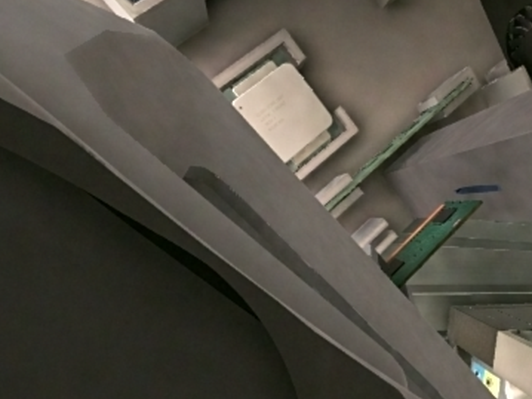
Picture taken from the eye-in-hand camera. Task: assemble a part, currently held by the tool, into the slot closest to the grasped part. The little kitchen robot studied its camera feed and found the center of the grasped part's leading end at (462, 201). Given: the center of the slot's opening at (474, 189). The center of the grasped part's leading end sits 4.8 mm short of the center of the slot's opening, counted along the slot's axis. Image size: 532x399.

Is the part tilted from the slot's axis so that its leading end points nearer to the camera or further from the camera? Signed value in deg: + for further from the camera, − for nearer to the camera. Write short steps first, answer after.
If it were straight, the part would be seen about 63° from end-on
It's seen about 64° from end-on
Its tail end leans 64 - 63 = 1° further from the camera, so its leading end points nearer to the camera
Answer: -1
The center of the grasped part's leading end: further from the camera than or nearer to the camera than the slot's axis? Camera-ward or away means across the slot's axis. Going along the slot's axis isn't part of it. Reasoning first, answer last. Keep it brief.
Leading end at (462, 201), slot at (474, 189)
Gap along the axis ≈ 4.8 mm
Pushed straight in, it lands at (469, 195)
Its miss has a component of 8.1 px further from the camera
Scale that way ≈ 1.05 px/mm
Offset = 8.1 / 1.05 = 7.7 mm
Answer: further
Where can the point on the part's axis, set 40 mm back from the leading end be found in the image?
(406, 258)
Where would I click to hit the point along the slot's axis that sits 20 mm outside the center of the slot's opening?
(446, 217)
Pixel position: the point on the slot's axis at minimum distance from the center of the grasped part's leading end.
(468, 196)
